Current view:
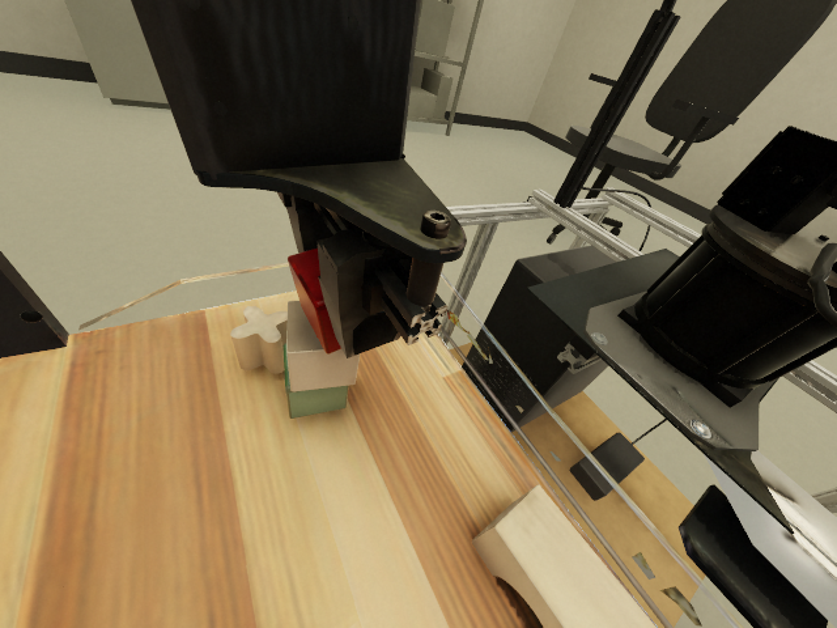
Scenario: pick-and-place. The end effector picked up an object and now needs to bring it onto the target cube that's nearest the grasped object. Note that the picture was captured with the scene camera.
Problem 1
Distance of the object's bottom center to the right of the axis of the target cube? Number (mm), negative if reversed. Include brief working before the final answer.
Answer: Bottom at [347, 317], target cube at [323, 322]
Gap along the axis ≈ 5.4 mm
Pushed straight on, it lands at [346, 326]
Its miss has a component of 23.9 px to the right
Scale that way ≈ 2.36 px/mm
Offset = 23.9 / 2.36 = 10.1 mm
Final answer: 10.1
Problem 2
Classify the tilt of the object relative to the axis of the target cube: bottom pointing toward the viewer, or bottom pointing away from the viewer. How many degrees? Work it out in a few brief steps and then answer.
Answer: Bottom at [347, 317]
10 mm back along its center line: [345, 301]
If it were straight, that would be at [349, 300]
The difference has a component of 1.3 px toward the viewer
At about 1.67 px/mm, that's 1.3 / 1.67 = 0.8 mm
Its back end leans asin(0.8 / 10) = 5° that way, so its bottom points away from the viewer
Final answer: away, 5°
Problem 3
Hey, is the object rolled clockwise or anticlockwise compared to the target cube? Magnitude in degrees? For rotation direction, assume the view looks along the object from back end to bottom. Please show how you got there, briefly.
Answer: Across its bottom, its midline runs from [313, 331] to [379, 305]
Matched to the target cube, that would run from [311, 322] to [382, 312]
So it's rolled about 17° anticlockwise
Final answer: anticlockwise, 17°
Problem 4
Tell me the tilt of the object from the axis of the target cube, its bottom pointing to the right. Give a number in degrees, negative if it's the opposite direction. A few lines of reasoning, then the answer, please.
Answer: Bottom at [347, 317]
10 mm back along its center line: [345, 301]
If it were straight, that would be at [349, 300]
The difference has a component of 3.6 px to the left
At about 2.53 px/mm, that's 3.6 / 2.53 = 1.4 mm
Its back end leans asin(1.4 / 10) = 8° that way, so its bottom points to the right
Final answer: 8
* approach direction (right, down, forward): [-0.21, 0.71, 0.67]
